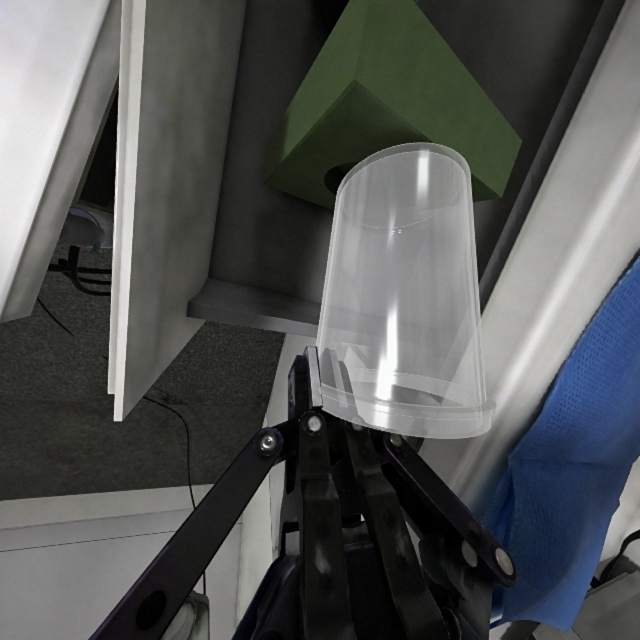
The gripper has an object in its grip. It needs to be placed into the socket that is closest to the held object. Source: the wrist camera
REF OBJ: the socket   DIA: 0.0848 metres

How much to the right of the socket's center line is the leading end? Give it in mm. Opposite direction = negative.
+16.2
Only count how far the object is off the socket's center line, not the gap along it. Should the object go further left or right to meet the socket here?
left
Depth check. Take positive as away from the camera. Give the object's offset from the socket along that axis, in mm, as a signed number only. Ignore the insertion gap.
-32.2
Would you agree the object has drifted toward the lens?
Yes
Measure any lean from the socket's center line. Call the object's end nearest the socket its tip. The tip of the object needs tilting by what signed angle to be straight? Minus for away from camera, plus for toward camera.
+18°
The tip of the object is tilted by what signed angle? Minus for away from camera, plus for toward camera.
-18°
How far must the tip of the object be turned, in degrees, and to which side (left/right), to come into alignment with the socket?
10 degrees, right
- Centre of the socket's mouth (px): (375, 190)
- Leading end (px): (396, 198)
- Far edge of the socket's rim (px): (373, 207)
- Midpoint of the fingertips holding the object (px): (315, 357)
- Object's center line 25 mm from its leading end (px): (394, 234)
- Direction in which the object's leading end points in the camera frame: [0.07, -0.99, 0.08]
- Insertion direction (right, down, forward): [0.18, -0.95, -0.24]
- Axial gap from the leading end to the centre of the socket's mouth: 15.0 mm
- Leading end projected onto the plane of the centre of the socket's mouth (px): (402, 172)
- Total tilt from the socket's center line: 20 deg
